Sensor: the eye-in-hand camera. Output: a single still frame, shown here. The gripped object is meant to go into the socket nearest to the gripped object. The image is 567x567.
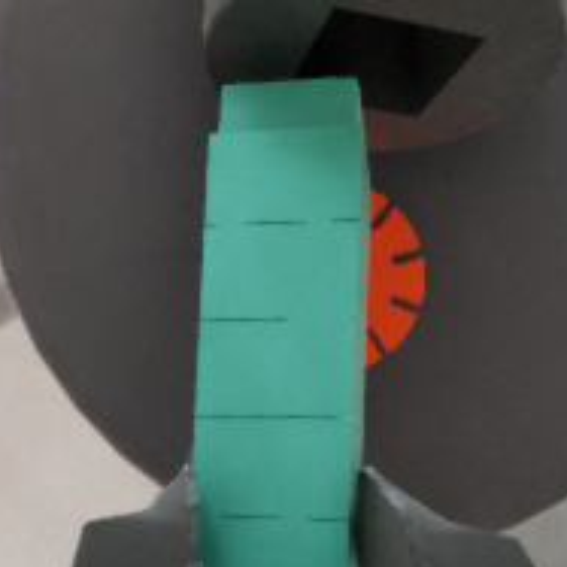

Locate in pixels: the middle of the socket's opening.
(379,67)
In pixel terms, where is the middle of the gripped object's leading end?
(296,112)
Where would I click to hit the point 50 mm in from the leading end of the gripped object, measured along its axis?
(282,455)
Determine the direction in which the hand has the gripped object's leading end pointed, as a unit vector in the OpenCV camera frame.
[0.05, -0.99, 0.10]
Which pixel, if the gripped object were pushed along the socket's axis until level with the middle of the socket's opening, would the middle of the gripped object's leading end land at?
(298,81)
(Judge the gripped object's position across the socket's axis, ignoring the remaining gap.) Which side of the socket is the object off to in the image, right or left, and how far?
Left, 11 mm
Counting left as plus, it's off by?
11 mm
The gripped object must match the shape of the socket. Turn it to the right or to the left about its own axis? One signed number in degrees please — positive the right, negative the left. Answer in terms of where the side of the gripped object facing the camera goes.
25
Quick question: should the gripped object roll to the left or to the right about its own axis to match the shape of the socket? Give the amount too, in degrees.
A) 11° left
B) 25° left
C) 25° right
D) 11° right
C
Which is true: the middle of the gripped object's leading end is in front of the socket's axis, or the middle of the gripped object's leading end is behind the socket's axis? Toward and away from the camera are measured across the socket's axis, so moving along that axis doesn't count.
behind
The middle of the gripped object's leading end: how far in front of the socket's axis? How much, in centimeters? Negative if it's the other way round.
-0.3
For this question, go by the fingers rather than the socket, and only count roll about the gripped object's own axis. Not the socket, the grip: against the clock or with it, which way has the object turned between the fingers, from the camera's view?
against
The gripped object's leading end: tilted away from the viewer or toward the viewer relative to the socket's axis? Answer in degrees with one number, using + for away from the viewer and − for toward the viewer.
-2
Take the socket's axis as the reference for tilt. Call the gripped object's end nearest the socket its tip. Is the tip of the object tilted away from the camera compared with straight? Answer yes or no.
no
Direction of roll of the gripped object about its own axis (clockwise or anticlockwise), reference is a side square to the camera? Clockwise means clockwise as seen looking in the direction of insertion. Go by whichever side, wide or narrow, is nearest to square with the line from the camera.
anticlockwise
